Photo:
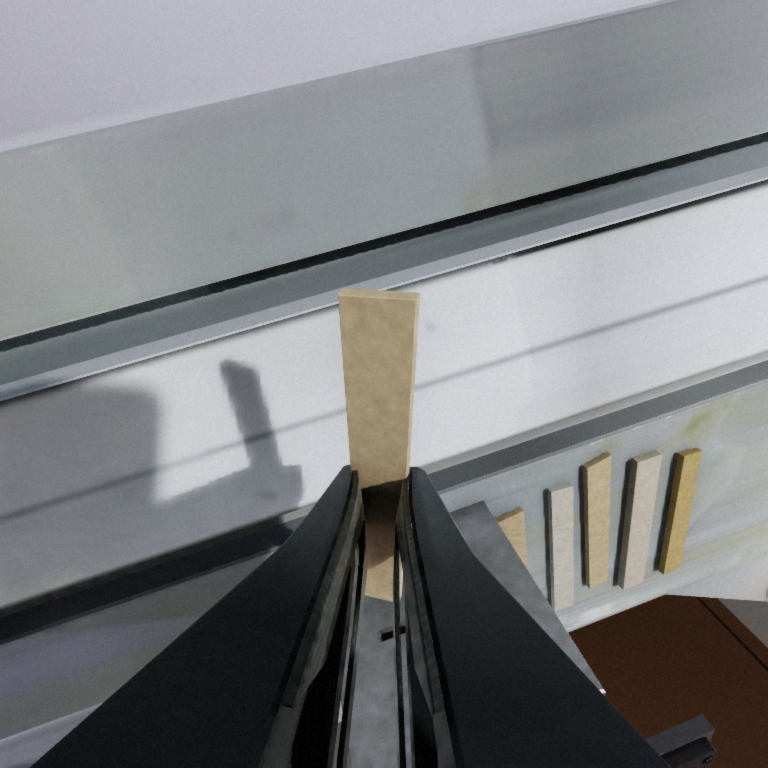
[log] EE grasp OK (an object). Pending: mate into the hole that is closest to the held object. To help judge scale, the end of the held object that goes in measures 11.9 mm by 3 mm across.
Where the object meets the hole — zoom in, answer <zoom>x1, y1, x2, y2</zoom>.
<zoom>220, 458, 530, 768</zoom>
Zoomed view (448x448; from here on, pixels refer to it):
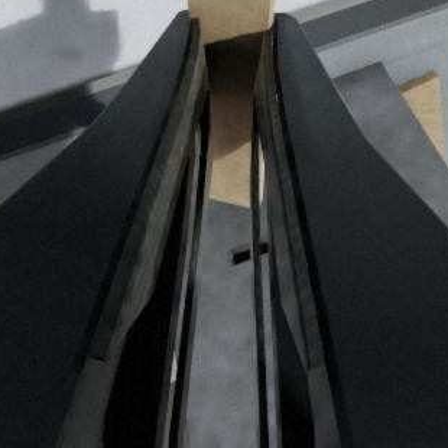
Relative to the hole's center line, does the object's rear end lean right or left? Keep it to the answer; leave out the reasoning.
right
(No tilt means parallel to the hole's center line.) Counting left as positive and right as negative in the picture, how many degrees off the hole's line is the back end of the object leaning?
-10°
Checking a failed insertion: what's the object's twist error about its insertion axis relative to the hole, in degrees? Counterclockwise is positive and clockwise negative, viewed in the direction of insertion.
-31°
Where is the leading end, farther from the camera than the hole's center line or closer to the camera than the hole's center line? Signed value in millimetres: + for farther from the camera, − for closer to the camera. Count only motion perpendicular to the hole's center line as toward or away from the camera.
-6.3
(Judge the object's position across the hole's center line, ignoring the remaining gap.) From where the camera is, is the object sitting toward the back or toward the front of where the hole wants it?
front
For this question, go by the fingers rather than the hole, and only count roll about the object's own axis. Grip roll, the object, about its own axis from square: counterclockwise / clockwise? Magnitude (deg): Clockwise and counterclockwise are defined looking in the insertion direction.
14° clockwise
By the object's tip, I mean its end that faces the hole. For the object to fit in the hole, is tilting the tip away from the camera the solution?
No
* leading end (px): (232, 197)
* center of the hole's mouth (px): (258, 247)
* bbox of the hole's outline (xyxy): [229, 230, 286, 265]
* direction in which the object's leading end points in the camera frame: [0.01, 0.81, 0.58]
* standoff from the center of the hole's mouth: 29.0 mm
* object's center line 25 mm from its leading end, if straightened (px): (200, 112)
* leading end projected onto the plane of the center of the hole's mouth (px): (261, 276)
